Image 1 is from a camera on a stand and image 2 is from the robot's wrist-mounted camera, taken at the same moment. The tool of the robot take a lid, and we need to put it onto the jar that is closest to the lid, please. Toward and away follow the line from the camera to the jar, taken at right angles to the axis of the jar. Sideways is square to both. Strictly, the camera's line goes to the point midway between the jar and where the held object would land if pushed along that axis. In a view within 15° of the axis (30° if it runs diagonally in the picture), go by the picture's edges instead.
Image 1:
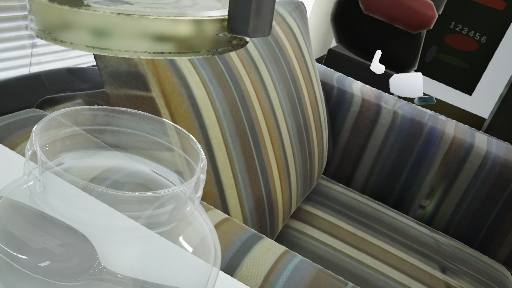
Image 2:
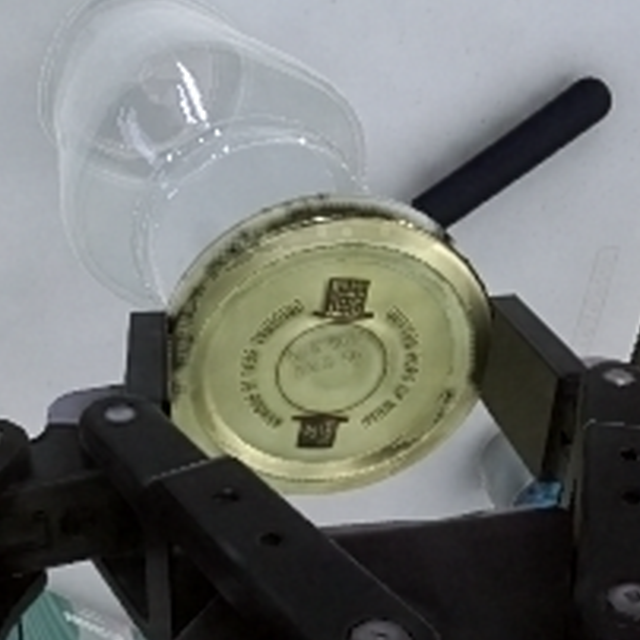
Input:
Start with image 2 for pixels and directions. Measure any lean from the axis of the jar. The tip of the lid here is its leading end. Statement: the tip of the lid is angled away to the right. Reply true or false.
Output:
true
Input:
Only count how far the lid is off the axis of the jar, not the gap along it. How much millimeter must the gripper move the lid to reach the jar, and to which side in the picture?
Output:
0.7 mm to the right
